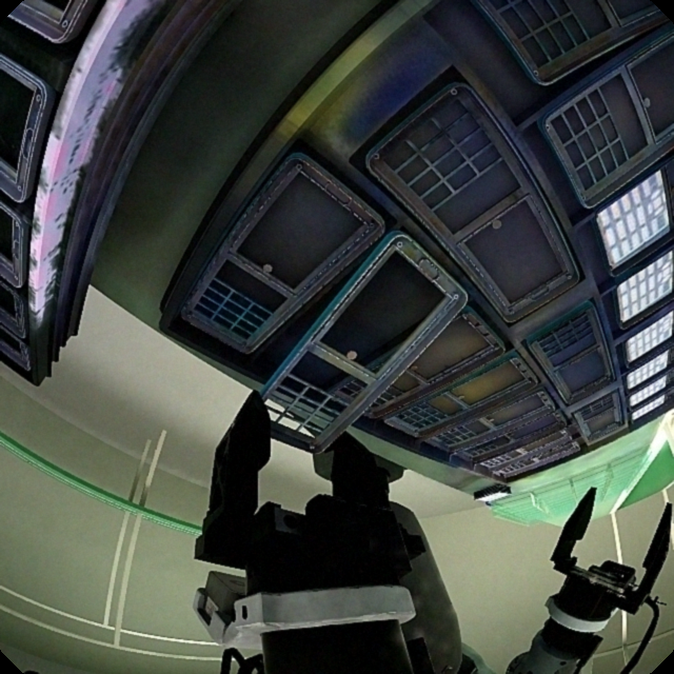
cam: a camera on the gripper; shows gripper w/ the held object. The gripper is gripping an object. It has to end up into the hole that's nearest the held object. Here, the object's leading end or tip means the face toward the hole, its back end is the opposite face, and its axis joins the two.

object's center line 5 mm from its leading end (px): (350, 362)
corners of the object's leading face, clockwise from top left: (393, 224), (464, 292), (316, 447), (240, 415)
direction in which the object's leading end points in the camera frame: [-0.18, -0.50, 0.85]
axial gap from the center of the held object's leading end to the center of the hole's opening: 27.5 mm
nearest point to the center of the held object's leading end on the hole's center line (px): (348, 369)
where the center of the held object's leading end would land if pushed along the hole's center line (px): (350, 319)
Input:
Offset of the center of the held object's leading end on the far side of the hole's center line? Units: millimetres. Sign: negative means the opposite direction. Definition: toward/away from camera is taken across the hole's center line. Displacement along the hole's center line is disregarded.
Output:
-10.7
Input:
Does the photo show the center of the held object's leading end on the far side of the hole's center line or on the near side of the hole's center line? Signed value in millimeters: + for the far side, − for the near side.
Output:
-10.7
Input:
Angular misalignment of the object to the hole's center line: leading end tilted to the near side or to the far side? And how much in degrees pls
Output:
far side, 17.7°
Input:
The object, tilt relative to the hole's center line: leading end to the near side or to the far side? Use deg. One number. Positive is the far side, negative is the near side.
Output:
17.7
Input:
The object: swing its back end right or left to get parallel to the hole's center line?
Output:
left
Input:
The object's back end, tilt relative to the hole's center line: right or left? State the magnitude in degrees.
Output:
right, 13.6°
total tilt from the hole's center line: 22.2°
